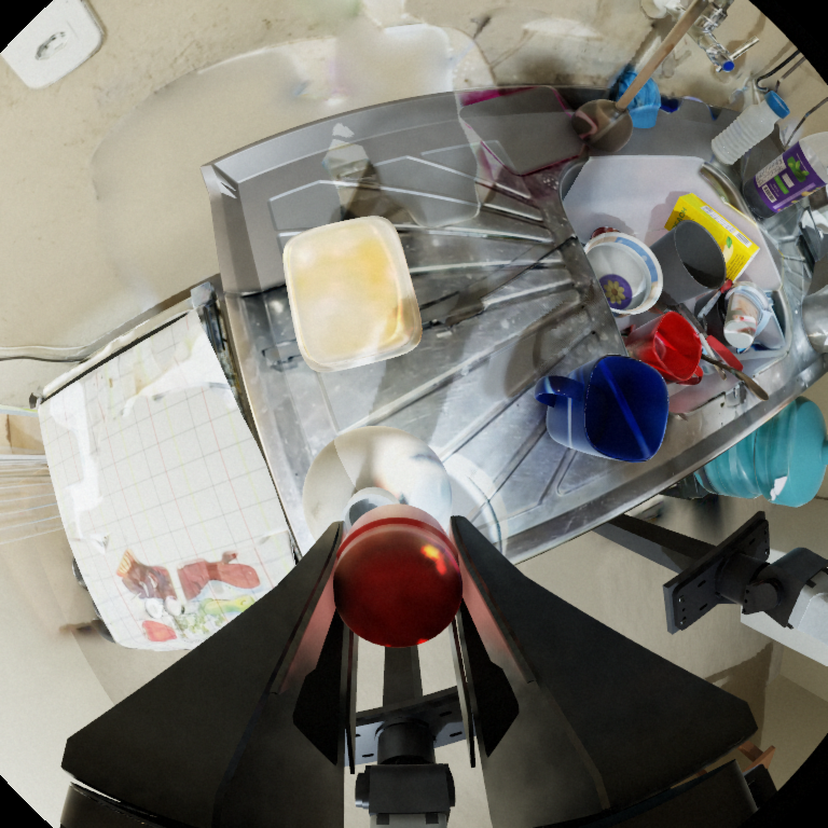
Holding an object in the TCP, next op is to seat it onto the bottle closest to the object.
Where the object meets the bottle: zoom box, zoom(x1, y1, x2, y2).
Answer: zoom(310, 420, 520, 630)
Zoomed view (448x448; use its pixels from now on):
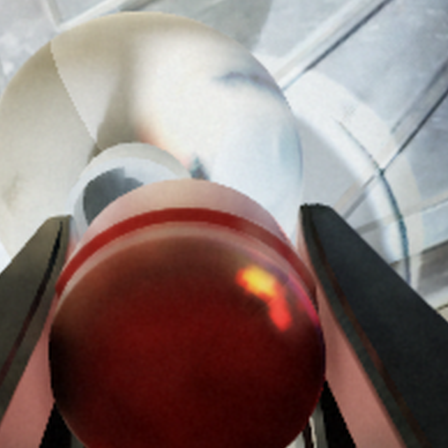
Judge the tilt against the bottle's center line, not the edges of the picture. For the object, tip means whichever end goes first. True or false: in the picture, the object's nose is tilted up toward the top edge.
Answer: False
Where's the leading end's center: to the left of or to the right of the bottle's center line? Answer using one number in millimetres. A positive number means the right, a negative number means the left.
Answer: +9.0
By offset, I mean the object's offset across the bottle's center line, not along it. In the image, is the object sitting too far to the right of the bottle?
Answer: Yes
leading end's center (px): [185, 287]
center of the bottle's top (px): [130, 223]
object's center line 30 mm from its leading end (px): [187, 376]
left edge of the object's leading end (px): [73, 285]
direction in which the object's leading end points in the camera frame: [-0.05, 0.10, 0.99]
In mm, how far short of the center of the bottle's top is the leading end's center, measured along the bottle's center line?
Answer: Hard to tell when looking along the axis: about 26 to 41 mm. A side view would help.
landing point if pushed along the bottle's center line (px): [185, 220]
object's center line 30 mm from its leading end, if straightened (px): [187, 392]
